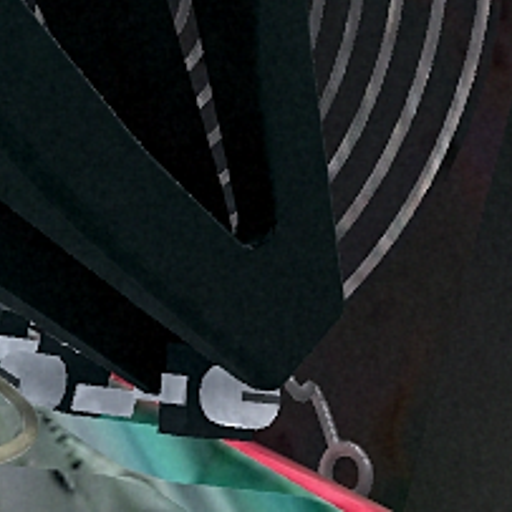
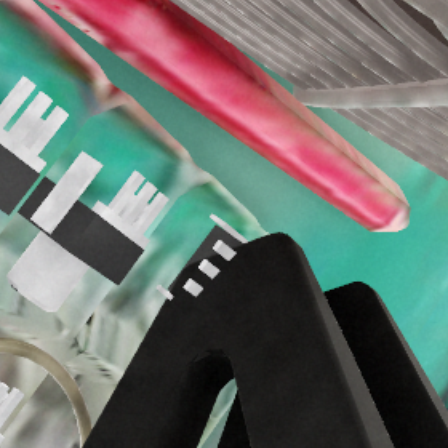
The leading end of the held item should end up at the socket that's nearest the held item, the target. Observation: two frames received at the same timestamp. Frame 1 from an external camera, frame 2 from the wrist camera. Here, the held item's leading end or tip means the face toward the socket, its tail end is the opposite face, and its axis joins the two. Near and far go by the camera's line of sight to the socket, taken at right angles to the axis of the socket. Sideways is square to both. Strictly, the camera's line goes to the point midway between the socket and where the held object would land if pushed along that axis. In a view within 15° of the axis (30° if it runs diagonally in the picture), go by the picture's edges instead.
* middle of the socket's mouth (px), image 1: (176, 455)
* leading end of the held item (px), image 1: (204, 437)
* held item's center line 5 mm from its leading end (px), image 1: (208, 390)
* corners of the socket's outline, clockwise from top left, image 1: (45, 414), (209, 435), (312, 496), (137, 478)
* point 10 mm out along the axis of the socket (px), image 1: (201, 364)
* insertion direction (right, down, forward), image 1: [-0.26, 0.96, -0.02]
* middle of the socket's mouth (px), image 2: (175, 281)
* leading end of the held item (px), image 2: (203, 265)
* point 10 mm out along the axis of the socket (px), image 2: (233, 323)
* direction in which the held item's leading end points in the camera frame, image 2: [-0.56, -0.29, 0.78]
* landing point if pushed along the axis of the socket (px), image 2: (191, 256)
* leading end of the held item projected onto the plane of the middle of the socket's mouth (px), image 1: (199, 456)

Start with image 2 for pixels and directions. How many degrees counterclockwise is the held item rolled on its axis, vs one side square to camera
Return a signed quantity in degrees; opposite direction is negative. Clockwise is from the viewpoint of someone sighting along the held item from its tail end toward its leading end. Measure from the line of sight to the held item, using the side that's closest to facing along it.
-0.4

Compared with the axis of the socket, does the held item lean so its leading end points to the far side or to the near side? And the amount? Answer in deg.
far side, 14.7 deg

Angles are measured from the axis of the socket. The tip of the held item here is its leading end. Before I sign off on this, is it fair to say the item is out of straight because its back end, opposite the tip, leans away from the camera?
No
